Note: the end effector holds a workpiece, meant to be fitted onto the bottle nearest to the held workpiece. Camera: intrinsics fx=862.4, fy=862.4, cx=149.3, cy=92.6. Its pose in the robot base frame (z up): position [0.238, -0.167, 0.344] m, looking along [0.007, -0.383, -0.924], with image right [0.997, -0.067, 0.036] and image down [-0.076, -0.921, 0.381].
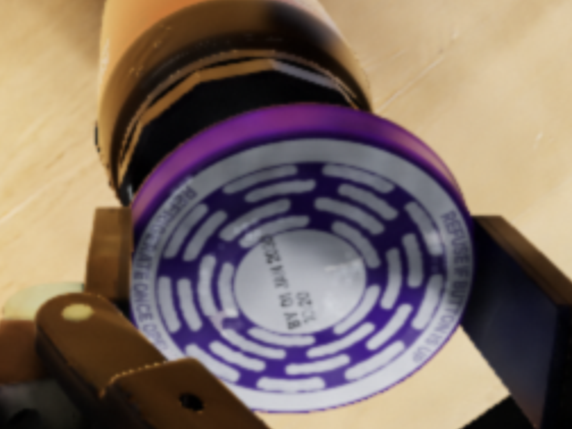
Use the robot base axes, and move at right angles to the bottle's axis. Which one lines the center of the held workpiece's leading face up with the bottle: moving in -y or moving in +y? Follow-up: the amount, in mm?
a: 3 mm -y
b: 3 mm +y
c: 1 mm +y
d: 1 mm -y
d
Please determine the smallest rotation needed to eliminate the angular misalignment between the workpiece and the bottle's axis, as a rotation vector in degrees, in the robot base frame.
[-4, 2, 0]
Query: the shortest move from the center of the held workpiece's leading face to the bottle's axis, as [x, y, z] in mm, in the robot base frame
[-3.3, -1.3, 0.0]
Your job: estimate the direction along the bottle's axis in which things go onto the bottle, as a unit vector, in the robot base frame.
[0.00, 0.00, -1.00]
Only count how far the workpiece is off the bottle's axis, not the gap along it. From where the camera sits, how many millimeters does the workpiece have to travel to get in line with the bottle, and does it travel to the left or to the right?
4 mm, to the left
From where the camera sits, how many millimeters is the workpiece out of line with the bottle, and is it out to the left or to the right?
4 mm, to the right
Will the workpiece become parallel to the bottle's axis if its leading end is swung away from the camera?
Yes
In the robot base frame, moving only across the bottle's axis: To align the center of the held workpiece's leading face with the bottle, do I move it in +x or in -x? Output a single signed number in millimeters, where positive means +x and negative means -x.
-3
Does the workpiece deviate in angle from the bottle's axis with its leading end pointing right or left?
Right
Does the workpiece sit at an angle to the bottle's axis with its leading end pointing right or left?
Right
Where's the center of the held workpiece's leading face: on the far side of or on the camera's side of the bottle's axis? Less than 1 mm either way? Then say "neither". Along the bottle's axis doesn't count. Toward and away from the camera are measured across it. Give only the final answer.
neither
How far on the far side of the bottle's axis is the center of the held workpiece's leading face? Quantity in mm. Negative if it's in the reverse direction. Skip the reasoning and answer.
0
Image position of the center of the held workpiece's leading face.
[292, 255]
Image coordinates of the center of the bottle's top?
[255, 195]
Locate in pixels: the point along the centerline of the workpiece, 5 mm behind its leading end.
[296, 272]
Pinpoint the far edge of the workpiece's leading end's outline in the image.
[331, 378]
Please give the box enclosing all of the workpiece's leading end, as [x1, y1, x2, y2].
[119, 101, 467, 384]
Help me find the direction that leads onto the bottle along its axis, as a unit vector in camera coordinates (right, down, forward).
[-0.04, -0.38, 0.92]
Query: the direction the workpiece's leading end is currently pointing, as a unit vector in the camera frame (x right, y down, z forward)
[-0.01, -0.45, 0.89]
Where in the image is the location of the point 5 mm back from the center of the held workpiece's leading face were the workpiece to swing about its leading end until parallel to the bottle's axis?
[297, 270]
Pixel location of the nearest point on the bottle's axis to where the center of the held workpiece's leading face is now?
[275, 262]
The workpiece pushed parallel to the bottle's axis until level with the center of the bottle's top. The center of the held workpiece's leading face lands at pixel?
[270, 189]
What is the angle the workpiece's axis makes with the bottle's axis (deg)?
5°
